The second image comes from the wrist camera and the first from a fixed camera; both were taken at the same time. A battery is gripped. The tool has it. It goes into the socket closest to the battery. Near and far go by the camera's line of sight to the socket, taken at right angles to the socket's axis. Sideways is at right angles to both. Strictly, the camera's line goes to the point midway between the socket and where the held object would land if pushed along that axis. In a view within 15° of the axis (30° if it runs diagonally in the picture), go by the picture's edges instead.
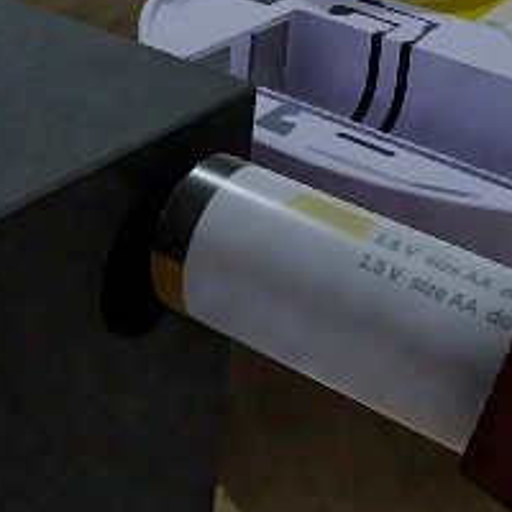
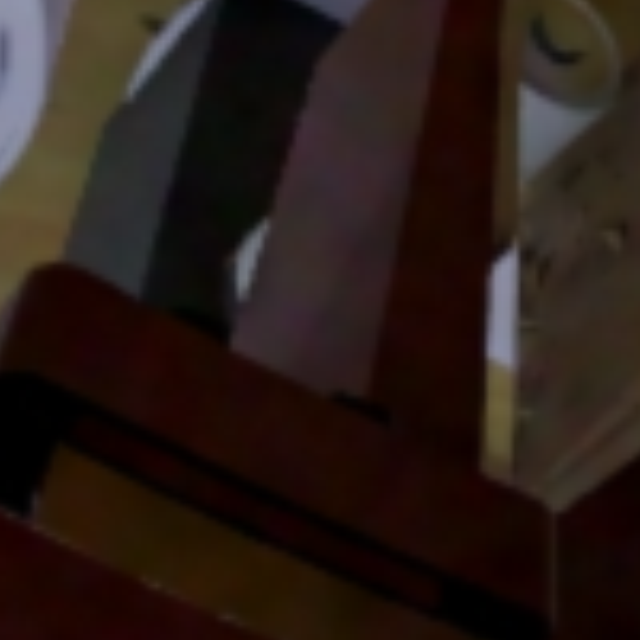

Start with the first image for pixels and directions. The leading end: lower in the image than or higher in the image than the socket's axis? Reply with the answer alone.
Higher
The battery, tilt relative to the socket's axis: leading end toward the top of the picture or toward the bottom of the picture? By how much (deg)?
Up, 0.6°
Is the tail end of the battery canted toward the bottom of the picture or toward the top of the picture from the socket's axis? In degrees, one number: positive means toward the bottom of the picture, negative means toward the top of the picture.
0.6
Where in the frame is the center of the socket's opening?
(154, 258)
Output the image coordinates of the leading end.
(194, 226)
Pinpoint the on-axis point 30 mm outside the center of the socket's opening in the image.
(464, 402)
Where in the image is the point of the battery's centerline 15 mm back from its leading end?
(342, 293)
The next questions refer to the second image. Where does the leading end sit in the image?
(281, 304)
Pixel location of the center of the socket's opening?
(286, 293)
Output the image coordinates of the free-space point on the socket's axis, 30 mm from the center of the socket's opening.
(440, 153)
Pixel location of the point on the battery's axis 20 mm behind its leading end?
(380, 209)
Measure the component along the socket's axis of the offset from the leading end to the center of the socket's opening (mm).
3.0 mm
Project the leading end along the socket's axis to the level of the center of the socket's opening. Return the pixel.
(268, 316)
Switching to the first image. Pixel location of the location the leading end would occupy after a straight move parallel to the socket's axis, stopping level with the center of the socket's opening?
(168, 215)
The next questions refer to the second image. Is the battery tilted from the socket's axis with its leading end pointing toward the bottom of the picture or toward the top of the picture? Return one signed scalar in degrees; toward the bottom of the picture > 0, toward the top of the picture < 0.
1.2
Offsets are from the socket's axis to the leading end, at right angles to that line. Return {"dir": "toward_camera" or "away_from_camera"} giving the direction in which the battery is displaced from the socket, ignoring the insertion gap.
{"dir": "toward_camera"}
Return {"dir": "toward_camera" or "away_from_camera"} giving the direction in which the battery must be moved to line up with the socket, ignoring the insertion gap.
{"dir": "away_from_camera"}
